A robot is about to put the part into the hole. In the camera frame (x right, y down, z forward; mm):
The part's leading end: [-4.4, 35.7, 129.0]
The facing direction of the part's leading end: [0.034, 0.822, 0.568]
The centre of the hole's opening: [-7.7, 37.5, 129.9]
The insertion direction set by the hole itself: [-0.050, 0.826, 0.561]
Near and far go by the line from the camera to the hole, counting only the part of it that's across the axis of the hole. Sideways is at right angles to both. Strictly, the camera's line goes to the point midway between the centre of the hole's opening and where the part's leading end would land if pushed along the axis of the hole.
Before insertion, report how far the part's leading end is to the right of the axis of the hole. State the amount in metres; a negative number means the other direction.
0.0033
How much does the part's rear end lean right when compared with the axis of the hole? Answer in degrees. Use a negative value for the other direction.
-5
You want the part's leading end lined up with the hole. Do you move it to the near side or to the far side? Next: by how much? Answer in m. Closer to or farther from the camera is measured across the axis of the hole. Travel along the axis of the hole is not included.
Near side, 0.0002 m
